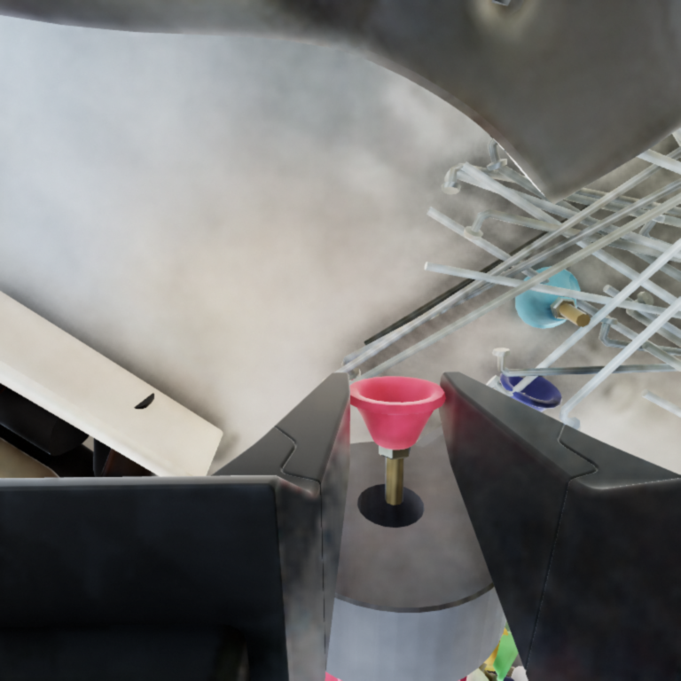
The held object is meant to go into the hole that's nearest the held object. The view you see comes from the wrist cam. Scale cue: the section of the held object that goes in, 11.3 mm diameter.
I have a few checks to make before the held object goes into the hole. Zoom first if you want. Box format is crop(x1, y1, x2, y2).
crop(260, 330, 530, 600)
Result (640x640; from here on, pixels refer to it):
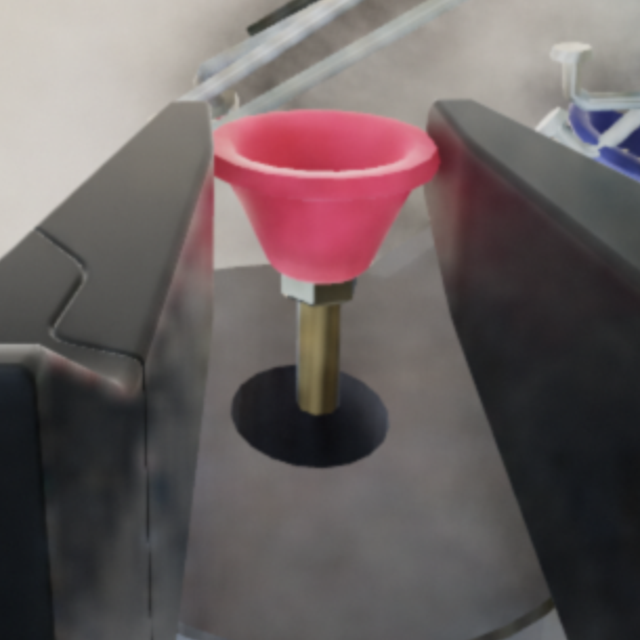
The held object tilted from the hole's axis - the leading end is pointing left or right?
right
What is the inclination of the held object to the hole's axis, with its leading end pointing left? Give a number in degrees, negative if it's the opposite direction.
-3
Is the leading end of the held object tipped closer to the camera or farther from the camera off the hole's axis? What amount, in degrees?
7° closer
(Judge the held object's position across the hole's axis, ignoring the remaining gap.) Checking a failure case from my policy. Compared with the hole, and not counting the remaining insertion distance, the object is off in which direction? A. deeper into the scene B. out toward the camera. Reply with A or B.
B
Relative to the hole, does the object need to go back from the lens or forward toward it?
Back from the lens, 4.7 mm.
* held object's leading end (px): [317, 403]
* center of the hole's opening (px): [309, 412]
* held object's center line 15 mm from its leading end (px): [319, 267]
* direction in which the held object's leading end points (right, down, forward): [0.01, 0.98, 0.20]
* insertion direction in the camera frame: [-0.01, 0.95, 0.32]
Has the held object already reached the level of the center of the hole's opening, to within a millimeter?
no
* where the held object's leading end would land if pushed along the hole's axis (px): [315, 442]
